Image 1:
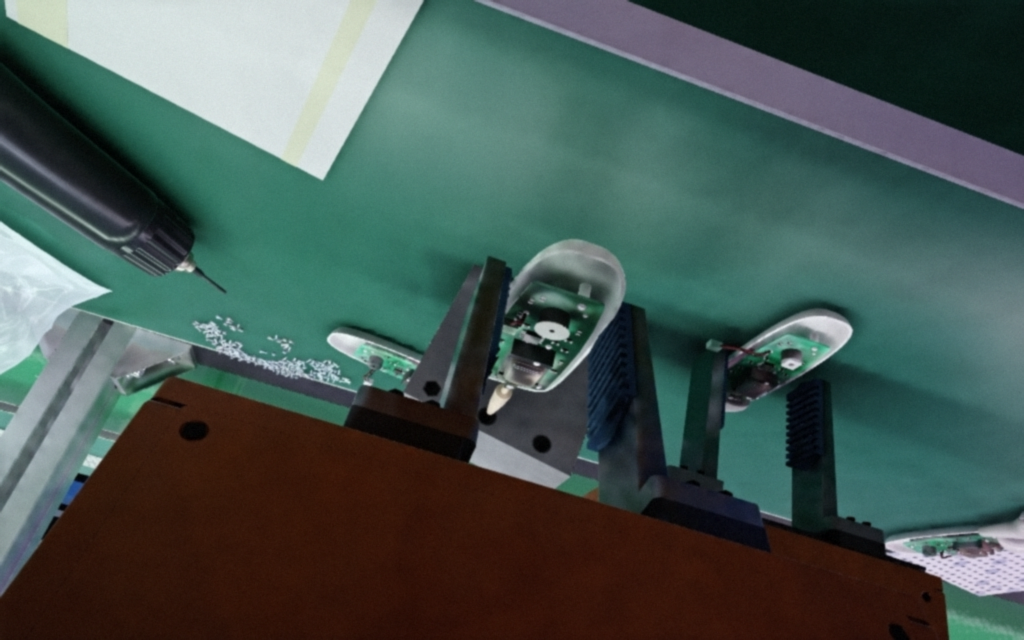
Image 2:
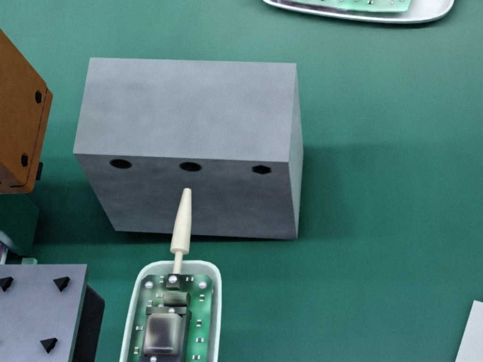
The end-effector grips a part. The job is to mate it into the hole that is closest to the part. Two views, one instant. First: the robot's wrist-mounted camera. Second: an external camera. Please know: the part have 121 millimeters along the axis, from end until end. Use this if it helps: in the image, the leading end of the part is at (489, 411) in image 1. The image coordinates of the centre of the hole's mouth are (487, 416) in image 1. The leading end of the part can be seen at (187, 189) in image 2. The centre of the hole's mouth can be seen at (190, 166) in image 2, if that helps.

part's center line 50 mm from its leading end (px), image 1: (521, 365)
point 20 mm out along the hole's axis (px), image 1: (497, 400)
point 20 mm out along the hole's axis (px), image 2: (184, 215)
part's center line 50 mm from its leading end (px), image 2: (170, 320)
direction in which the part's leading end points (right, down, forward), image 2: [0.10, -0.90, 0.42]
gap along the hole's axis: 10.3 mm
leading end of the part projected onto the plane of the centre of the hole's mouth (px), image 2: (190, 164)
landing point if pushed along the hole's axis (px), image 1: (484, 419)

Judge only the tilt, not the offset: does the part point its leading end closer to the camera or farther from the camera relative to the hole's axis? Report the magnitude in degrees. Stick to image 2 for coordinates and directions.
0°

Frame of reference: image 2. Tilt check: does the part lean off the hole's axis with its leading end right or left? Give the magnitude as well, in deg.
0°

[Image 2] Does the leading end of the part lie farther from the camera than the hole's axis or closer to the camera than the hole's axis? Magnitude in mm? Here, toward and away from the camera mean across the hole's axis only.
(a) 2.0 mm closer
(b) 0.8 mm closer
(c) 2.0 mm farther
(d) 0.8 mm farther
a

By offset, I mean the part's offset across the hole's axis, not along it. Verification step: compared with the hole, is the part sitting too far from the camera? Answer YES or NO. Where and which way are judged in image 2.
NO
